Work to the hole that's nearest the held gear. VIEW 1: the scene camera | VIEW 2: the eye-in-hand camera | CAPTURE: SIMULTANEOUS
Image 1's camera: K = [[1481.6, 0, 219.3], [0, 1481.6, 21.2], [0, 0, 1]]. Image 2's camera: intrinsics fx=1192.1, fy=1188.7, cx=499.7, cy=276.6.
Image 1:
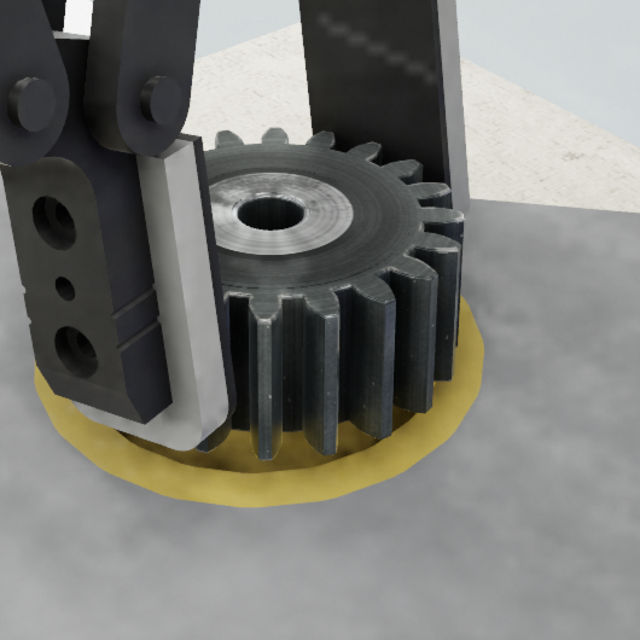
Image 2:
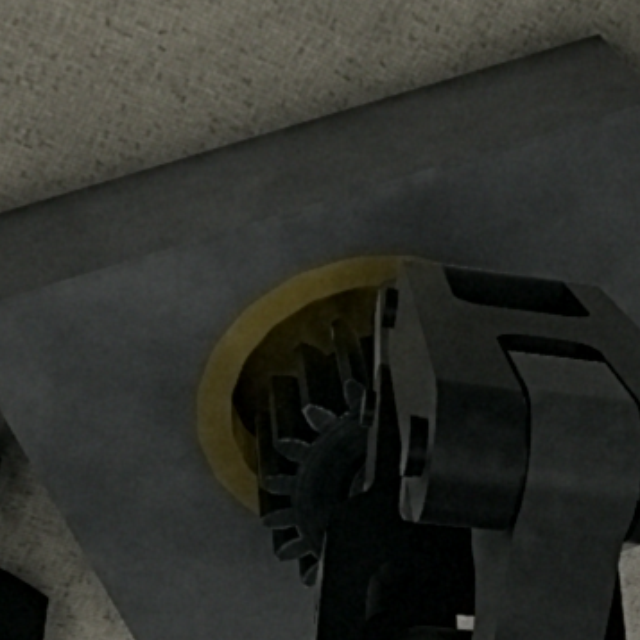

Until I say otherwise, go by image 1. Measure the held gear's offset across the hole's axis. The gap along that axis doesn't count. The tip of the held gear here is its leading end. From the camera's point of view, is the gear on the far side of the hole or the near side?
The near side

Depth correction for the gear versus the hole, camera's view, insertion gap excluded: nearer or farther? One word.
farther

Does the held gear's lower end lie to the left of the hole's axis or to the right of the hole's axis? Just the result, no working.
Right

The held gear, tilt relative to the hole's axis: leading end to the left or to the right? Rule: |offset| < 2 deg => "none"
none

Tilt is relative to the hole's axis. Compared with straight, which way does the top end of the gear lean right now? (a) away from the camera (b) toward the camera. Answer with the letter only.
a

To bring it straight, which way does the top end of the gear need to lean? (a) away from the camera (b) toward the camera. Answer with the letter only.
b
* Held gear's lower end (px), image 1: (271, 340)
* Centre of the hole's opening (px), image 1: (257, 342)
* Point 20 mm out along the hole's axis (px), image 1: (253, 223)
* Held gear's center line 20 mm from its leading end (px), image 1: (270, 212)
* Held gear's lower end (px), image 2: (396, 426)
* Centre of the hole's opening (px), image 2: (375, 406)
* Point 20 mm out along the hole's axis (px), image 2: (392, 477)
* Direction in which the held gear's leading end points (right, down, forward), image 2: [-0.22, -0.44, 0.87]
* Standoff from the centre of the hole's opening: 3.3 mm
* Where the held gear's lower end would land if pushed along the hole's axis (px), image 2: (394, 415)
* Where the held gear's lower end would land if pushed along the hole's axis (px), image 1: (271, 359)
